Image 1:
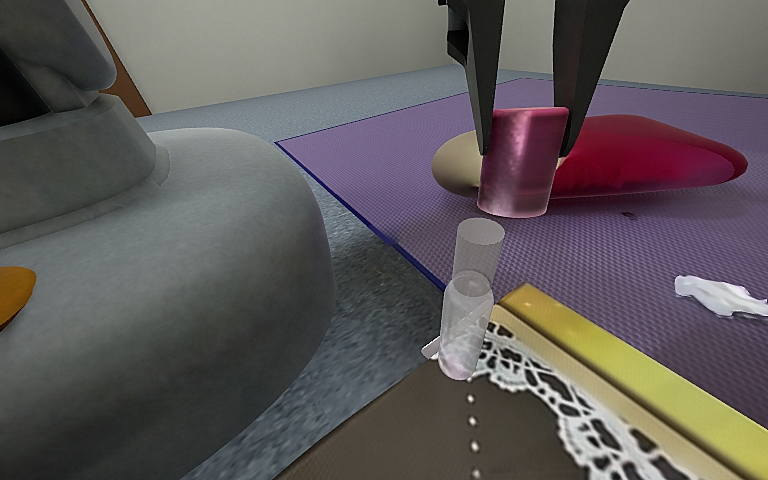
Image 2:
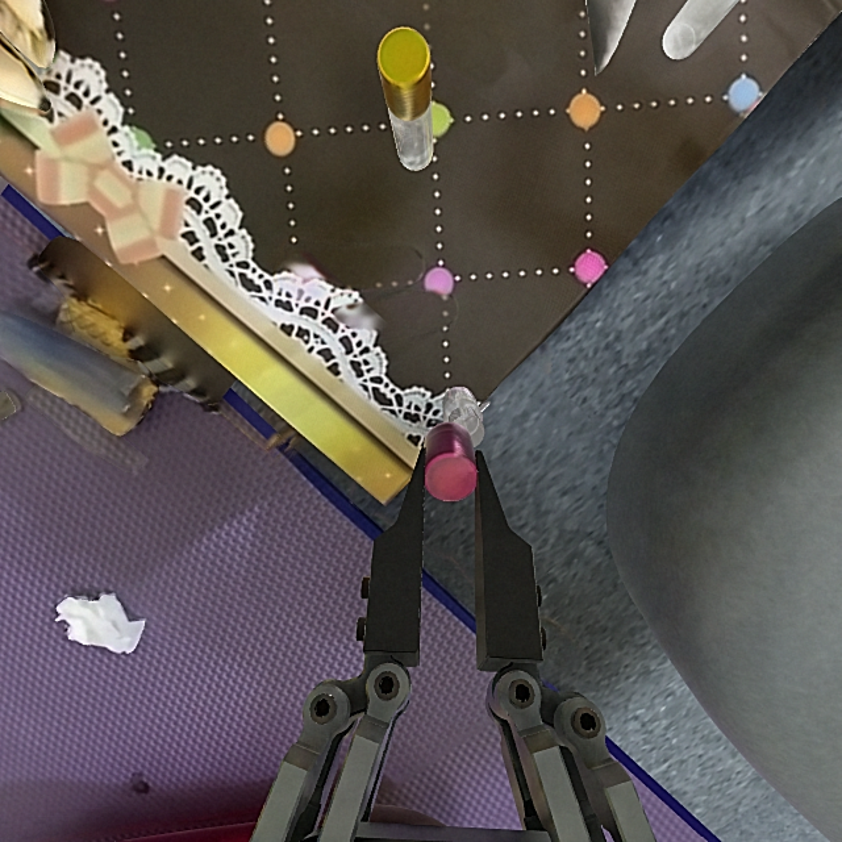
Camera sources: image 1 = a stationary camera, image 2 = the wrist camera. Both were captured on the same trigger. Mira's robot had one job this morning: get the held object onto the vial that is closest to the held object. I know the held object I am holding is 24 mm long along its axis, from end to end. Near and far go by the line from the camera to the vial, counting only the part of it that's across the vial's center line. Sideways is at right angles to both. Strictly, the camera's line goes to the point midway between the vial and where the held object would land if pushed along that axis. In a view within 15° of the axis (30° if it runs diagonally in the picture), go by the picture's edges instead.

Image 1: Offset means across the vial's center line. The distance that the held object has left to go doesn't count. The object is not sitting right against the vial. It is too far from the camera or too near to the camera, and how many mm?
Too far from the camera, by 4.4 mm.

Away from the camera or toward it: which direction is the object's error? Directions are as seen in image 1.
Away from the camera.

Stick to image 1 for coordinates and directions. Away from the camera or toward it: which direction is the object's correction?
Toward the camera.

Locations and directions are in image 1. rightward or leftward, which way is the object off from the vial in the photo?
rightward

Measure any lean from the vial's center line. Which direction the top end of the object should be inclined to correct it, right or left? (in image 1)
It should be inclined to the right.

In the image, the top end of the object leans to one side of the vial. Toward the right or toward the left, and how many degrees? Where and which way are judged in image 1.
Toward the left, 3°

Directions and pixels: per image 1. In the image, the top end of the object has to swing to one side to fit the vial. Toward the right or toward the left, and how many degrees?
Toward the right, 3°

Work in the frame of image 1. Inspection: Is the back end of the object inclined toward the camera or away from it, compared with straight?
The back end is inclined 13° away from the camera.

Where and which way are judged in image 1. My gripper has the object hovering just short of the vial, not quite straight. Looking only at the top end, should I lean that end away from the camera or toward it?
Toward the camera.

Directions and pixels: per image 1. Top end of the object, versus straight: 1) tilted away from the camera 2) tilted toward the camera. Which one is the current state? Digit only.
1
